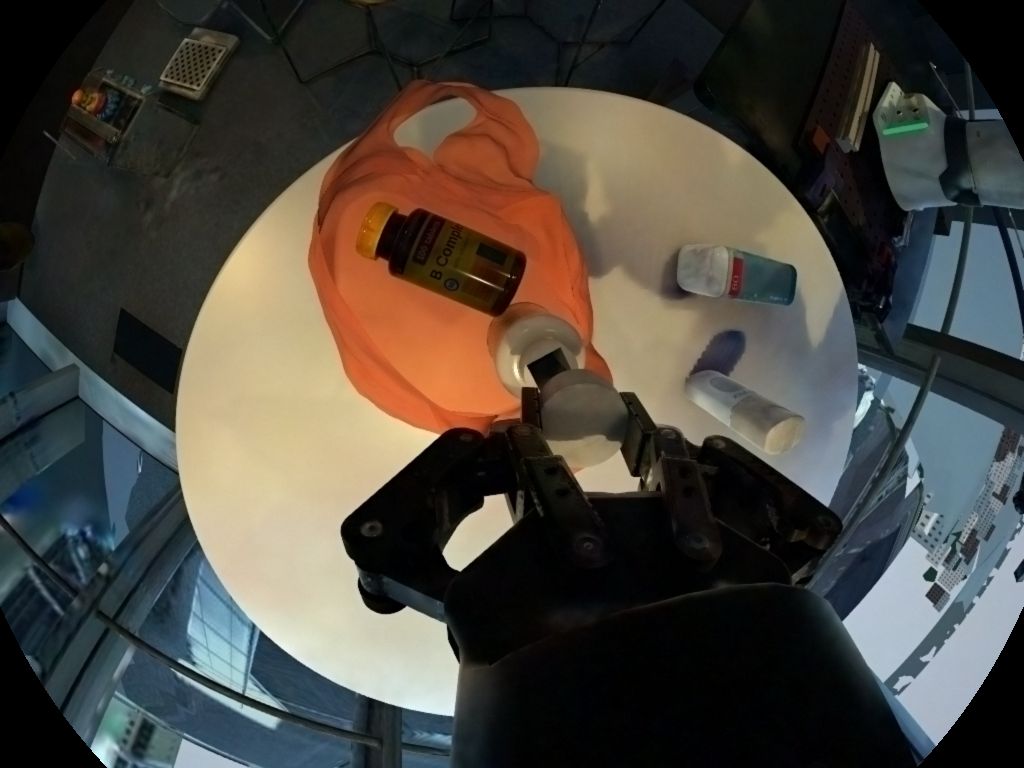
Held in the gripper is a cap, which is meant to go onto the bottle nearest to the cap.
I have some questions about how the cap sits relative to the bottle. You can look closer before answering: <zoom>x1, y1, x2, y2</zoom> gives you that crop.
<zoom>450, 310, 610, 470</zoom>
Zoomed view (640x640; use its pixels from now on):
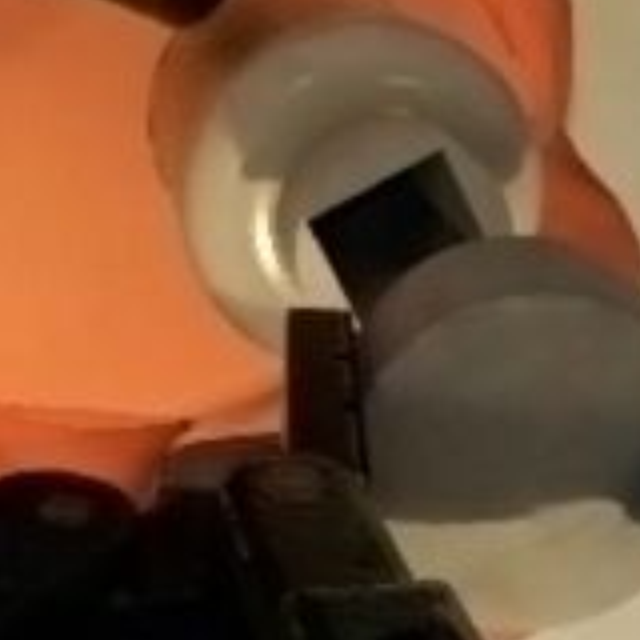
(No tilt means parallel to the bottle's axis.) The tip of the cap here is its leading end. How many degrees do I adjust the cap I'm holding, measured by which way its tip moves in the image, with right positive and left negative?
-10°
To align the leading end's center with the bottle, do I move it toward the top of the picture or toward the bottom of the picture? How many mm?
3.9 mm up
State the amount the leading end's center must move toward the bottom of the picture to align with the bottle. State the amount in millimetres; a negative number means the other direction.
-3.9
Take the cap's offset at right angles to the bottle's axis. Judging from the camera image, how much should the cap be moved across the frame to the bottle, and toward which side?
1.3 mm toward the left
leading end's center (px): (509, 394)
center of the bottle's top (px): (406, 249)
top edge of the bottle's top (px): (410, 138)
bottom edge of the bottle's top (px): (403, 356)
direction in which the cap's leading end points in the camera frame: [0.02, -0.38, 0.93]
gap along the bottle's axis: 43.2 mm
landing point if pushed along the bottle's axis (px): (415, 275)
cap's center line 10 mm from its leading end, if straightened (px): (537, 430)
